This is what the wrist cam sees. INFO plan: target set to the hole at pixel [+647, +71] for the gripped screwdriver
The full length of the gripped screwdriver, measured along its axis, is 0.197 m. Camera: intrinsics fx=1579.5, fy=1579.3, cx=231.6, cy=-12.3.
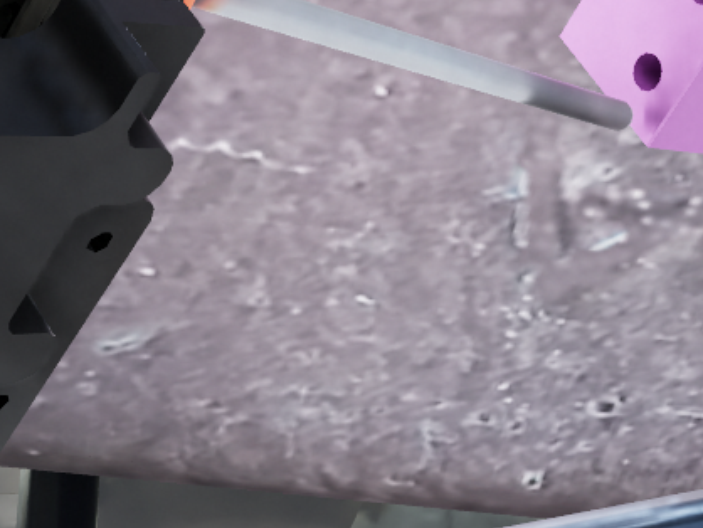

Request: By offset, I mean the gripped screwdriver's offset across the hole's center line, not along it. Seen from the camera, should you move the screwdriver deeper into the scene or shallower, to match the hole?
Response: Deeper
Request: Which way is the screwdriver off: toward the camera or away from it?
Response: Toward the camera, 2 mm.
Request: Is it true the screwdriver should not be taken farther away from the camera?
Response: No
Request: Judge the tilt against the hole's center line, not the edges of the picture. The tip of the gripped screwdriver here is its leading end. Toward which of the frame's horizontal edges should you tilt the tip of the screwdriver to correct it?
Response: Toward the top edge
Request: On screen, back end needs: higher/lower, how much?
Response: Lower, 7.6°
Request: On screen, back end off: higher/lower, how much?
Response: Higher, 7.6°
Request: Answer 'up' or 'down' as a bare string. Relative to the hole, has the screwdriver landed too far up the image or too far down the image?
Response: down
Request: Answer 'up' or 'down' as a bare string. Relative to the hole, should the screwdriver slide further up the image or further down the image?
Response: up
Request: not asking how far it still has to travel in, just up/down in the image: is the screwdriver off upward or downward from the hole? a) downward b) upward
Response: a
